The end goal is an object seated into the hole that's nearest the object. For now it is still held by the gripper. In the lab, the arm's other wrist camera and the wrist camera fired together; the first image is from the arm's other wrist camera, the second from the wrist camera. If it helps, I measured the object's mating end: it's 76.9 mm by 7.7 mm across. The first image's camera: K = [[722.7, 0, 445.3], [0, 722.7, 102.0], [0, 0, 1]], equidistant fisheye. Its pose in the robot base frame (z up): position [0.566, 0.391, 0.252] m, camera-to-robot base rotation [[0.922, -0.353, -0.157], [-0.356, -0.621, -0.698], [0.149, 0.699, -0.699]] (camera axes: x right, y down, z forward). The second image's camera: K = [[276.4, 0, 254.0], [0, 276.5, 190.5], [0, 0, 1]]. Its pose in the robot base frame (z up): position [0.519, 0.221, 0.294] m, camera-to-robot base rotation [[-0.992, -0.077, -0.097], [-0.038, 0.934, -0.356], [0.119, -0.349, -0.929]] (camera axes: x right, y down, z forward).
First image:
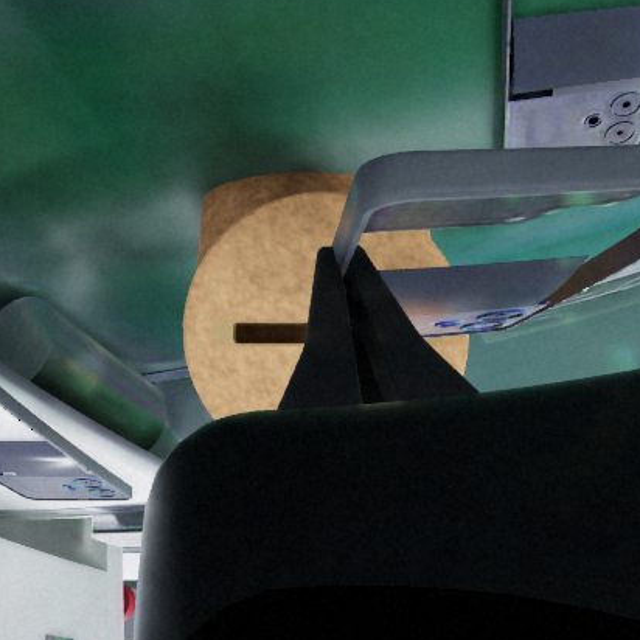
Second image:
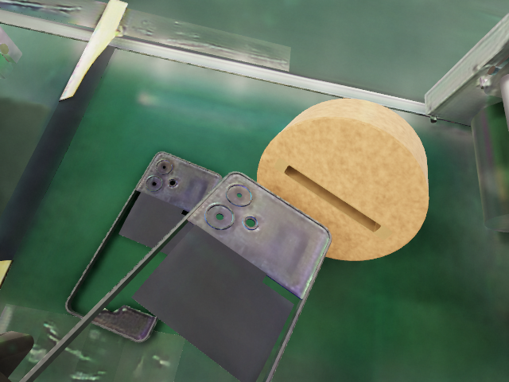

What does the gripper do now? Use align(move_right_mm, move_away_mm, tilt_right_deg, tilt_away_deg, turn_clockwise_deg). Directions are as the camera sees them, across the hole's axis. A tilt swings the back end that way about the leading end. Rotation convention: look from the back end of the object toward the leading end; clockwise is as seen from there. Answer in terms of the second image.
align(27.8, 3.1, 1, -9, 2)
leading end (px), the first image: [410, 330]
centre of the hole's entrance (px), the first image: [328, 332]
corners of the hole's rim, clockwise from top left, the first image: [232, 322], [420, 320], [421, 340], [233, 343]
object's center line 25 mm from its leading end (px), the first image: [423, 317]
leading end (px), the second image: [281, 201]
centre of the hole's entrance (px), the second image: [331, 198]
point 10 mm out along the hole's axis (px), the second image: [327, 206]
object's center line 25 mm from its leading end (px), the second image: [263, 228]
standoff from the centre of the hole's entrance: 32.9 mm
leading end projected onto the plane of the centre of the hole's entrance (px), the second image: [298, 177]
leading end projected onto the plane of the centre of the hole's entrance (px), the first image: [395, 331]

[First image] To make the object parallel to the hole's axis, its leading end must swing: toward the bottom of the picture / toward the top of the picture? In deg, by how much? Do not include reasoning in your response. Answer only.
8.7° up
